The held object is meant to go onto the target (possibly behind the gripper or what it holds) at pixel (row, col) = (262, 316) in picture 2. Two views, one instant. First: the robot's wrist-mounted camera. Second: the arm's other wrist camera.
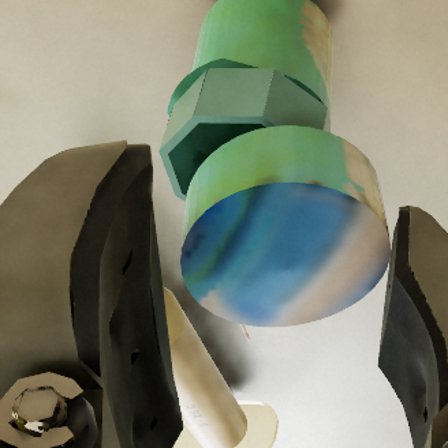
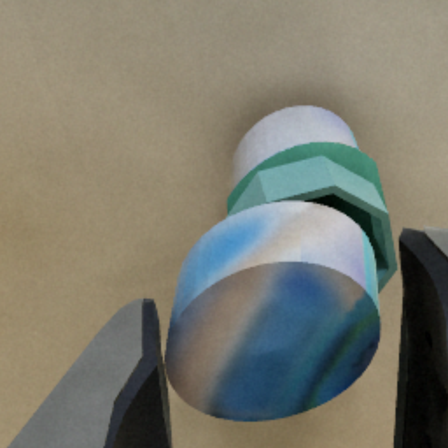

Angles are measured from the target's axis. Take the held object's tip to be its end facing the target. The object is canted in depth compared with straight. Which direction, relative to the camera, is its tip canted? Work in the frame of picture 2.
Toward the camera
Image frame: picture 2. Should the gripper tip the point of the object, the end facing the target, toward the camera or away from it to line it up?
Away from it
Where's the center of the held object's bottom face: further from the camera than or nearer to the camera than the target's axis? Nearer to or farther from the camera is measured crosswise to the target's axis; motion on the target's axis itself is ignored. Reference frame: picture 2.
nearer
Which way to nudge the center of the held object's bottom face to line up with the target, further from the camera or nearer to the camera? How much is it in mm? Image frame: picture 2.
further, 2 mm
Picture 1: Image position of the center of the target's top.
(242, 176)
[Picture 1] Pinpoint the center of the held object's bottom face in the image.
(281, 206)
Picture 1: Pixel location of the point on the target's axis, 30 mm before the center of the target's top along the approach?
(204, 333)
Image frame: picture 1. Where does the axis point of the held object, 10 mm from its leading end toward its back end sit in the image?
(280, 250)
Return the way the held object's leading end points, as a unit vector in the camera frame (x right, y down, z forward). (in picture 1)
[0.04, -0.76, 0.64]
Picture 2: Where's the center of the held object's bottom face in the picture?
(275, 281)
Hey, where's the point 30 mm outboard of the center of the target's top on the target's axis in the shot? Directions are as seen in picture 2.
(356, 379)
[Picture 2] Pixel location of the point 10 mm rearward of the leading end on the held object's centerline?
(276, 328)
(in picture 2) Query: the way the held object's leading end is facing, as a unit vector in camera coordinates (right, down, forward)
[-0.11, -0.58, 0.81]
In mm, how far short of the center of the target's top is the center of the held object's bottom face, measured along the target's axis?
5 mm
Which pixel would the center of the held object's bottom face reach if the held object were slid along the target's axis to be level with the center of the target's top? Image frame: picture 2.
(271, 266)
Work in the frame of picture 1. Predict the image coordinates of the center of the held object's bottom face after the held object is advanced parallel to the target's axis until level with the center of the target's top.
(286, 184)
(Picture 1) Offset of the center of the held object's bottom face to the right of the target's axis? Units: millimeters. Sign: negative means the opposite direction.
+7
